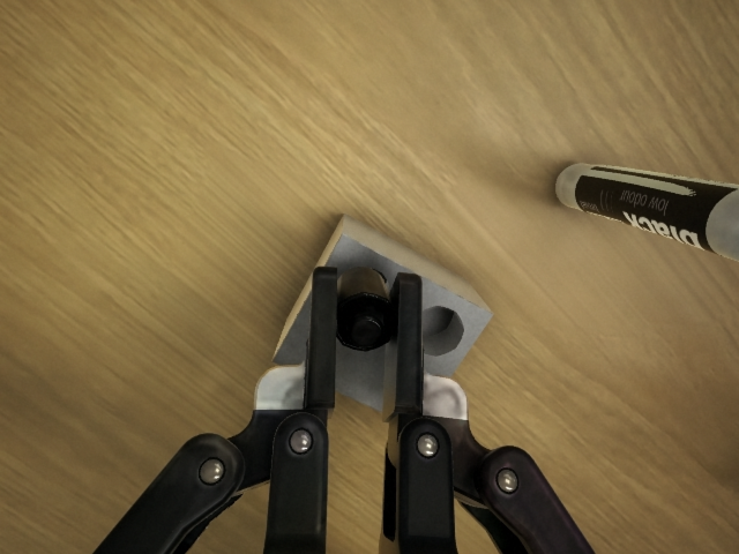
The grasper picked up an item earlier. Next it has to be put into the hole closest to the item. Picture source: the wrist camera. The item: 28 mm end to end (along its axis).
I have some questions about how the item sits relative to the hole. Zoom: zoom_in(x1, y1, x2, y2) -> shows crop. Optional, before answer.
zoom_in(240, 220, 410, 390)
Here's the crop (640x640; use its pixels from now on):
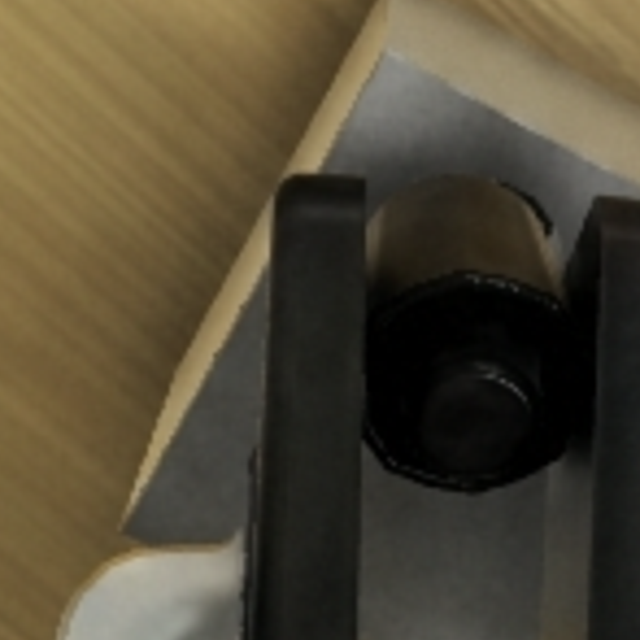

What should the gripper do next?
Tilt the item's back end 5° toward the viewer, pivoting on its leading end. Shift the item 0.6 mm to the right and 4.0 mm away from the viewer. Then guide it straight in.

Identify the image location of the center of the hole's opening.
(461, 275)

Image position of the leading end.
(453, 260)

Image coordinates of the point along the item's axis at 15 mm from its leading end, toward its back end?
(463, 340)

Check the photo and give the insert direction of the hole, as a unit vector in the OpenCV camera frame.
[-0.03, -0.30, 0.95]

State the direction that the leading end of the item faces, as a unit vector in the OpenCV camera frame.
[-0.07, -0.39, 0.92]

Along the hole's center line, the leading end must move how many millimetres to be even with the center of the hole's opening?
7.3 mm

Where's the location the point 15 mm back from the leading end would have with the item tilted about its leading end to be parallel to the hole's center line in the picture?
(456, 324)

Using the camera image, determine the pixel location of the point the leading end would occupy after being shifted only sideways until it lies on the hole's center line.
(463, 304)

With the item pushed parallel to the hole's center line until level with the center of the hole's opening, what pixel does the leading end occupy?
(452, 233)
